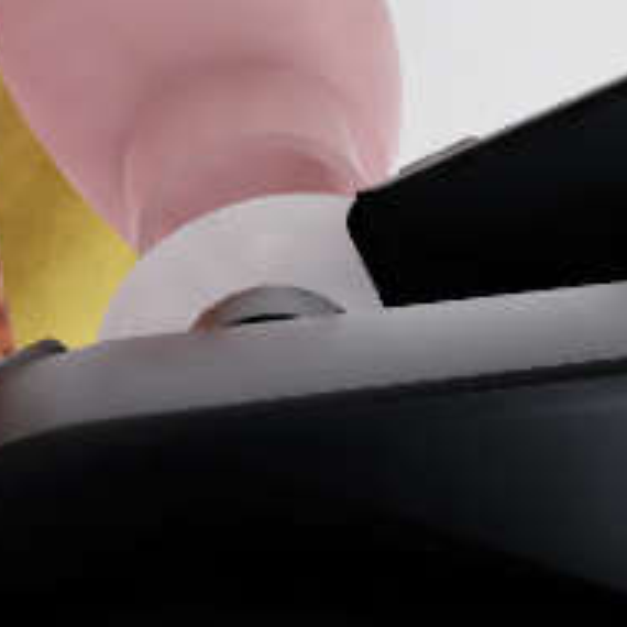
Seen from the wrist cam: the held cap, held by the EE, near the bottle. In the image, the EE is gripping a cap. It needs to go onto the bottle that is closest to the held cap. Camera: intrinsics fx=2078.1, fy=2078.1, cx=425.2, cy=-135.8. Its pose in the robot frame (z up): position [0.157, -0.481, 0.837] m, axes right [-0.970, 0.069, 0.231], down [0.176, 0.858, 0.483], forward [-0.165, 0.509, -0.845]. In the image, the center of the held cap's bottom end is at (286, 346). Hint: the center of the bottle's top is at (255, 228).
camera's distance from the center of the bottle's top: 16.9 cm
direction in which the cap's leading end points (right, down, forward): [-0.17, -0.43, 0.88]
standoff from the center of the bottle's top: 0.0146 m
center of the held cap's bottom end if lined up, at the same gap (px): (287, 352)
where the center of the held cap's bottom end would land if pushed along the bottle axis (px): (254, 222)
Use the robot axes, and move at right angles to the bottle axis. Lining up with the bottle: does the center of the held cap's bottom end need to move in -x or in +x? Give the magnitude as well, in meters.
0.0000 m
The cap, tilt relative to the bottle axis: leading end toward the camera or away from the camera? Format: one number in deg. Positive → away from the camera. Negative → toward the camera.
4
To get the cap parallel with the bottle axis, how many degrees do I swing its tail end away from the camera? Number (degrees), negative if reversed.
4
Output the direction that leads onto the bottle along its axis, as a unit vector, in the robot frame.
[0.00, 0.00, -1.00]
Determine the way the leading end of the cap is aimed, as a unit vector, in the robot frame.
[-0.06, 0.07, -1.00]
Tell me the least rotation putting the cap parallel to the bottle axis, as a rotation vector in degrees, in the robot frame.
[-4, -3, 0]
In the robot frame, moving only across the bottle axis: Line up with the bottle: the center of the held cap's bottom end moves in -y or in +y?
+y
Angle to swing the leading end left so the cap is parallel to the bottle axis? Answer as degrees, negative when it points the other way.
3
